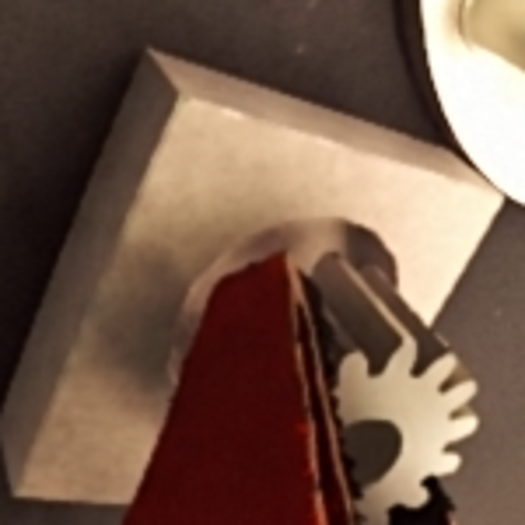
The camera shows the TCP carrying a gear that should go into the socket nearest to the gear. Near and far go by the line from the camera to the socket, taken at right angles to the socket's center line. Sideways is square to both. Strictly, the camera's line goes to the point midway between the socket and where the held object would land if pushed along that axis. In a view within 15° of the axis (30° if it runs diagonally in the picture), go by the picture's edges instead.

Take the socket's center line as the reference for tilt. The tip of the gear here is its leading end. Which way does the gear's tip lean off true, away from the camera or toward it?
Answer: Away
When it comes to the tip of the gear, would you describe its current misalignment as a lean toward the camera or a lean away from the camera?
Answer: Away
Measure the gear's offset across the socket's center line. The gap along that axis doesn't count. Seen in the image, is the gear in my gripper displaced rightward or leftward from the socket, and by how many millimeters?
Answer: Leftward, 3.6 mm
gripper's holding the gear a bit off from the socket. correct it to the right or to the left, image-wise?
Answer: to the right
